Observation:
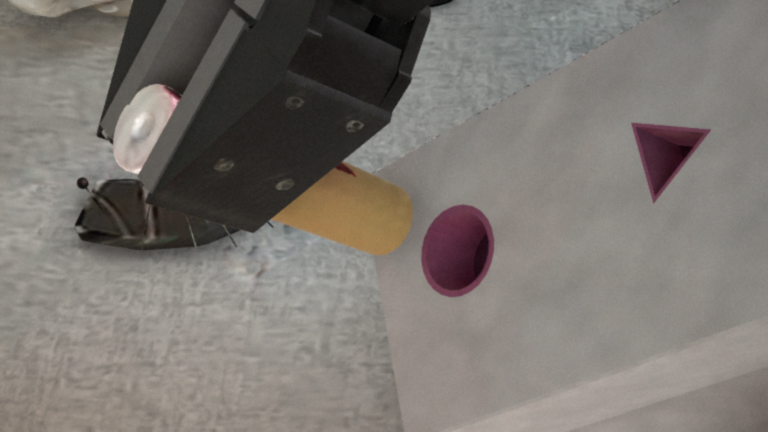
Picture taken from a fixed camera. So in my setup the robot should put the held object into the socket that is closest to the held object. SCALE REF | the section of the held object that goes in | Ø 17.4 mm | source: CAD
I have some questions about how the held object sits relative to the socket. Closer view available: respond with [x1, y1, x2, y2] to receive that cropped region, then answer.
[230, 122, 540, 432]
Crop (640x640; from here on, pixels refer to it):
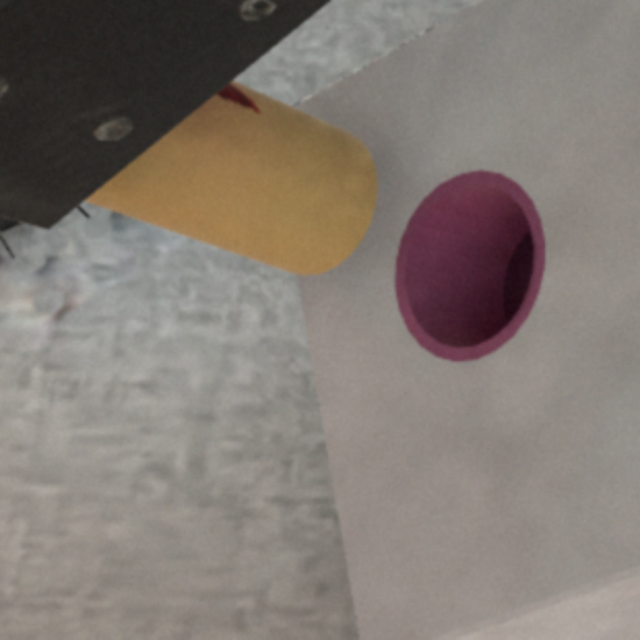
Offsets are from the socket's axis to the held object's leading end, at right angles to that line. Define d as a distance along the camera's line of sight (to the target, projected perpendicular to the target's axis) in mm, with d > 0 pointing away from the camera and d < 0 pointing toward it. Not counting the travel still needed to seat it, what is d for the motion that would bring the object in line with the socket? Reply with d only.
-9.8
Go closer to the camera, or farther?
Closer.
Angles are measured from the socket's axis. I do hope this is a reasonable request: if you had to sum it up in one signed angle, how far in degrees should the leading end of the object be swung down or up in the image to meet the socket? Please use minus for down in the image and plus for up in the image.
+5°
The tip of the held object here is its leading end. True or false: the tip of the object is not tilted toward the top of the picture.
True
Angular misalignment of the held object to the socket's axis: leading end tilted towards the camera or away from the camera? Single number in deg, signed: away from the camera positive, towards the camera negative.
1
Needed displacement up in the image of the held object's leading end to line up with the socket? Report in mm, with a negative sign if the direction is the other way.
-3.0
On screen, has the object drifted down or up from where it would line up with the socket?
Up
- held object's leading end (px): x=320, y=202
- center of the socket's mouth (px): x=468, y=265
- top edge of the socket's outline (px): x=487, y=183
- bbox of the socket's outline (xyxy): [405, 184, 533, 347]
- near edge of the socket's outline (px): x=531, y=280
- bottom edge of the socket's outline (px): x=448, y=346
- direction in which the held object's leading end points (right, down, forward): [0.64, 0.25, 0.72]
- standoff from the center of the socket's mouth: 16.0 mm
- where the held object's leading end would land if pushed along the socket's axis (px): x=412, y=225
